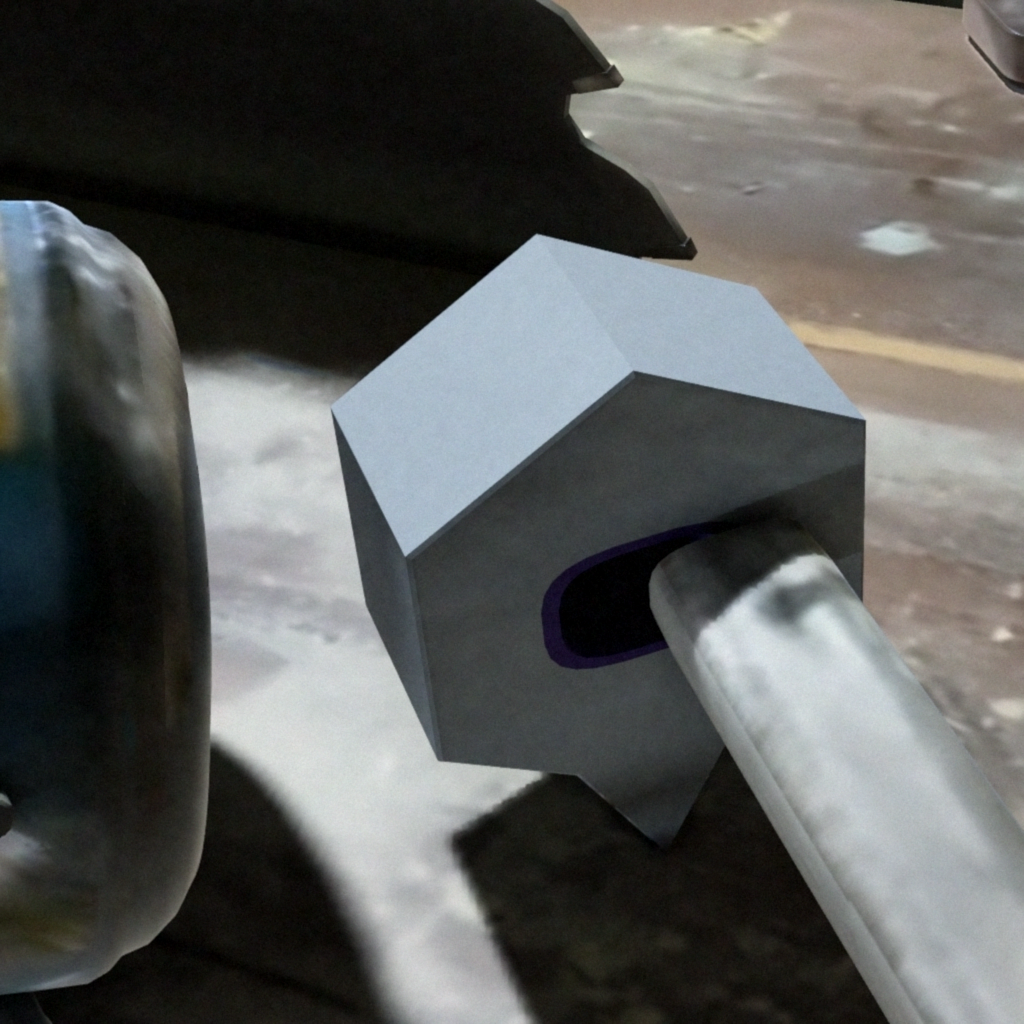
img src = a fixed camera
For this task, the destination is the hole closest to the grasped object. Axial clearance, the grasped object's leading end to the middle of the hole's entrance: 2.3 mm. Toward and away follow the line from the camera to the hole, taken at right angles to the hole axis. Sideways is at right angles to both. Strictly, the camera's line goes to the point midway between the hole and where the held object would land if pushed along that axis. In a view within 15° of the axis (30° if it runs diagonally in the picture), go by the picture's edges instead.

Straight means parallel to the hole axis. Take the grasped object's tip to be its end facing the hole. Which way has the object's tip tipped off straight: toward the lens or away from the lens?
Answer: Toward the lens, by 4°.
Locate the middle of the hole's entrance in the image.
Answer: [649, 596]
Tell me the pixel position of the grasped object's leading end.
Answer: [726, 567]
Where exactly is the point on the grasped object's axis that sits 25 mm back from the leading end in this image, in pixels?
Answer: [801, 682]
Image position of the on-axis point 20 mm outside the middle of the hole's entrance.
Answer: [703, 682]
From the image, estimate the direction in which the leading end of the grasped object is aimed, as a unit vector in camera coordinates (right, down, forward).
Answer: [-0.35, -0.62, 0.70]
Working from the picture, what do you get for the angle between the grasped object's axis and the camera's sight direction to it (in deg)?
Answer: 50
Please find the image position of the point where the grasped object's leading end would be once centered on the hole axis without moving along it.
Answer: [655, 605]
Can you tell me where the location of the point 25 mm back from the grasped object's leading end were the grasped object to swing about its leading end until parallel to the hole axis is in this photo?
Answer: [799, 675]
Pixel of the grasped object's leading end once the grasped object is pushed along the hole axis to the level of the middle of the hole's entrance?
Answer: [719, 558]
